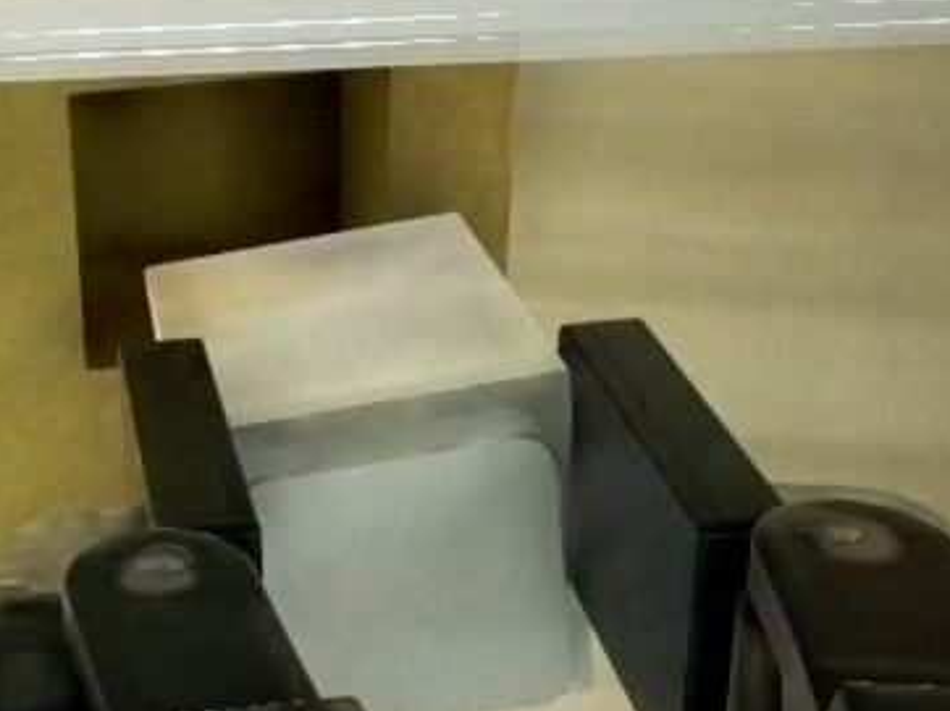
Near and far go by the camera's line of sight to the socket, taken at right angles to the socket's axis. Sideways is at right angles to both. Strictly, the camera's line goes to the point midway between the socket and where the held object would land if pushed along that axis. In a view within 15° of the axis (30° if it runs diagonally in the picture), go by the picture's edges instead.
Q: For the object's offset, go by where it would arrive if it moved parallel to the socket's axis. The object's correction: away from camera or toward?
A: Toward the camera.

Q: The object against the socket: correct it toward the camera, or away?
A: toward the camera

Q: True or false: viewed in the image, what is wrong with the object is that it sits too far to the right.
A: True

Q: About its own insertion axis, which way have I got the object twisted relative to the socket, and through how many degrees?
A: Counterclockwise, through 6 degrees.

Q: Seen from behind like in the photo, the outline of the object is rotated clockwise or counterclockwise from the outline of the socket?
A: counterclockwise

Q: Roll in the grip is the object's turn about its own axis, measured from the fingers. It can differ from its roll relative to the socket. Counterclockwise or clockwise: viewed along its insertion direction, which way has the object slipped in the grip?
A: It has slipped counterclockwise in the grip.

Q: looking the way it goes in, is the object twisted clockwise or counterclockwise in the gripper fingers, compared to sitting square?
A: counterclockwise

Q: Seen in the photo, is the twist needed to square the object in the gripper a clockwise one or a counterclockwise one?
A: It's a clockwise twist.

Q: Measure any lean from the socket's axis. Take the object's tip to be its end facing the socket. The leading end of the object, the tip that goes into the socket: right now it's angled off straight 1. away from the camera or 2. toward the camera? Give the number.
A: 1

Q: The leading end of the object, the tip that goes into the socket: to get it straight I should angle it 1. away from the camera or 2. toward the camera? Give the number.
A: 2

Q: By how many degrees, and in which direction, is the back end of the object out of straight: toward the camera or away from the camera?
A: 6°, toward the camera
